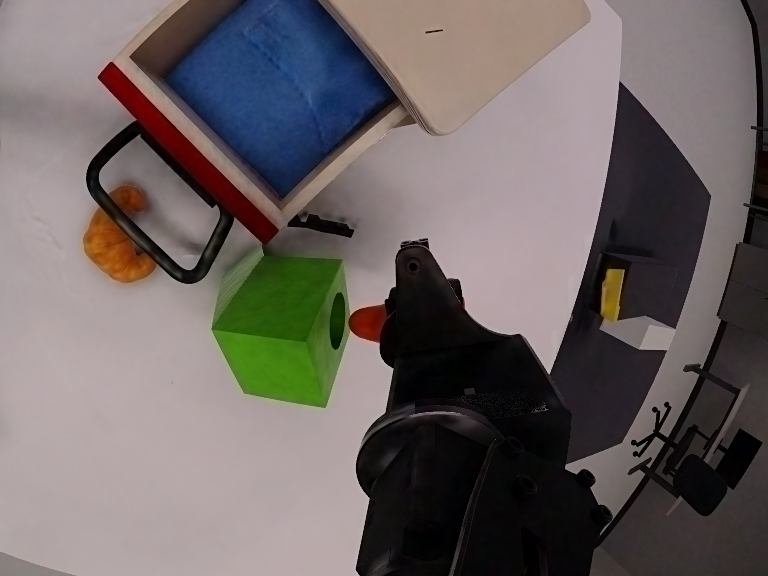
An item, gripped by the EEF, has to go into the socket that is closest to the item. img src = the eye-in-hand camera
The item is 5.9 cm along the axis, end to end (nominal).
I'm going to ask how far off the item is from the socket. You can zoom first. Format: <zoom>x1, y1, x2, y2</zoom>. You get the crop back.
<zoom>280, 250, 410, 380</zoom>
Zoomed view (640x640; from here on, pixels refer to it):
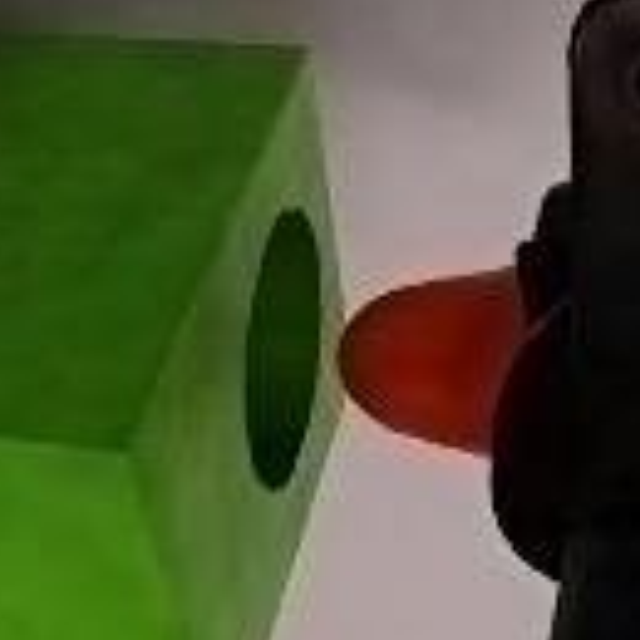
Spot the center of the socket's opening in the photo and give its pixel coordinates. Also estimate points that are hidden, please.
(284, 350)
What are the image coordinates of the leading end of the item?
(337, 354)
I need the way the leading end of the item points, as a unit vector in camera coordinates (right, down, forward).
[-0.99, -0.06, 0.12]
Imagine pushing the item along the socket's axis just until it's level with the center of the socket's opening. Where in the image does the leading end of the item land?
(271, 348)
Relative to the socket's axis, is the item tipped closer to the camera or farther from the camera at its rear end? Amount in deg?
farther, 1°
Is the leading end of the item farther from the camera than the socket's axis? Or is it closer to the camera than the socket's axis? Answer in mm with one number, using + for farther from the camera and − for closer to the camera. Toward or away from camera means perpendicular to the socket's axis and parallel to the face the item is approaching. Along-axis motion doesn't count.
-5.3
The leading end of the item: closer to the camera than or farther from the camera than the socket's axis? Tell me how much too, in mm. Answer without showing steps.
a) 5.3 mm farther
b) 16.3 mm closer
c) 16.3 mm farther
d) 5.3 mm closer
d
